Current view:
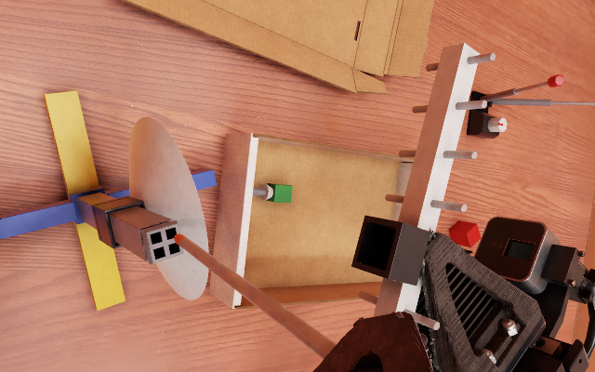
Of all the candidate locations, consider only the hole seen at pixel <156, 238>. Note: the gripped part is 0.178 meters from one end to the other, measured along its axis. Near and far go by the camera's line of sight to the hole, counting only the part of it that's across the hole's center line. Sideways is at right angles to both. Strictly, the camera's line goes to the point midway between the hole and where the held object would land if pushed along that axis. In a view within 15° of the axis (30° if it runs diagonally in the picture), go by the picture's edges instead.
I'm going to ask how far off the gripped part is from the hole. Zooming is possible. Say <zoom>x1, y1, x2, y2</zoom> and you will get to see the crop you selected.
<zoom>130, 180, 230, 280</zoom>
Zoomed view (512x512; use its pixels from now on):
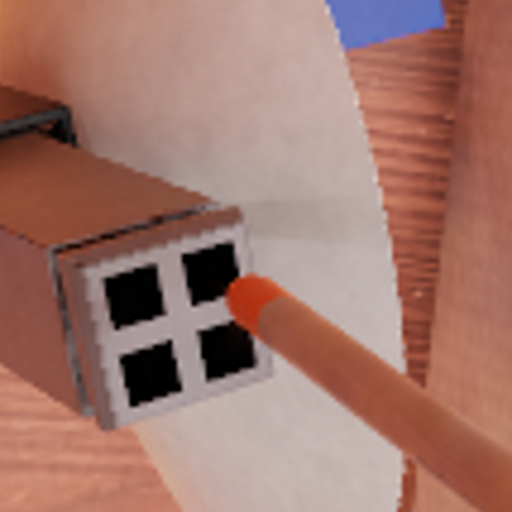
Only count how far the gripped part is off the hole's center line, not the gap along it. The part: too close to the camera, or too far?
Too far
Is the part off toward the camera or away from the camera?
away from the camera
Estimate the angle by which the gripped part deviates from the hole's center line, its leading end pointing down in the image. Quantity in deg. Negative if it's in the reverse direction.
-3
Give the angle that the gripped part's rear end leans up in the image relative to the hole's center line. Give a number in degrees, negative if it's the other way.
-3
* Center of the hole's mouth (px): [134, 296]
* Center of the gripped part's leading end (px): [239, 290]
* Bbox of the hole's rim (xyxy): [101, 262, 167, 331]
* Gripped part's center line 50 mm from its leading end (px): [412, 419]
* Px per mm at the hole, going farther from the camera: 8.9
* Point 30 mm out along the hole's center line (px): [229, 352]
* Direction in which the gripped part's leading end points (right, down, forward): [-0.51, -0.13, 0.85]
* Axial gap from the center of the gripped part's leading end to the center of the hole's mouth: 17.0 mm
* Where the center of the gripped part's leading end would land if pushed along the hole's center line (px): [186, 262]
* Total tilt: 4°
